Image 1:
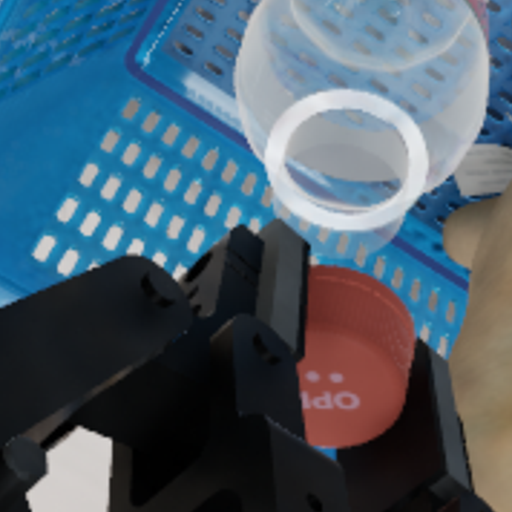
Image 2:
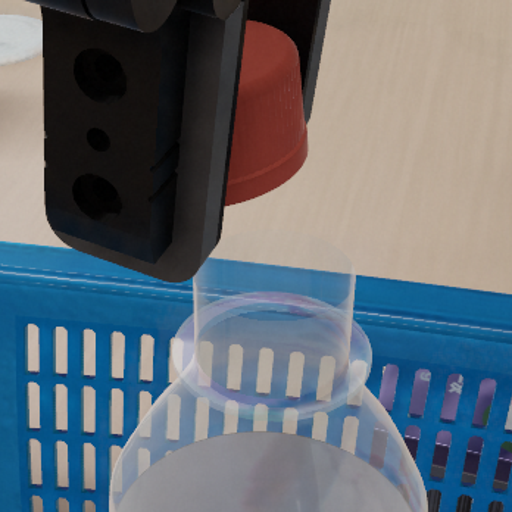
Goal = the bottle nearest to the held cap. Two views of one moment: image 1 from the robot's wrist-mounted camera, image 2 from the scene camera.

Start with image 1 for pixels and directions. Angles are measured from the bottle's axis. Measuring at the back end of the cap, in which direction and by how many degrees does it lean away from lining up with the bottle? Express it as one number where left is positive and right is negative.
+2°
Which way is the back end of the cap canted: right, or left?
It's canted left.
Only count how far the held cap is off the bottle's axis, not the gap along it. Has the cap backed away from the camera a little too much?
Yes
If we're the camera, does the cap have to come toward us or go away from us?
toward us
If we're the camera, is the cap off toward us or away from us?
away from us
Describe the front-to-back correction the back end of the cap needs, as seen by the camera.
Leaning toward the camera
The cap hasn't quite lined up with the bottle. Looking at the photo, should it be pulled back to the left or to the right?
It should be pulled back to the left.
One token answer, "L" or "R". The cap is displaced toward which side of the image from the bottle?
R
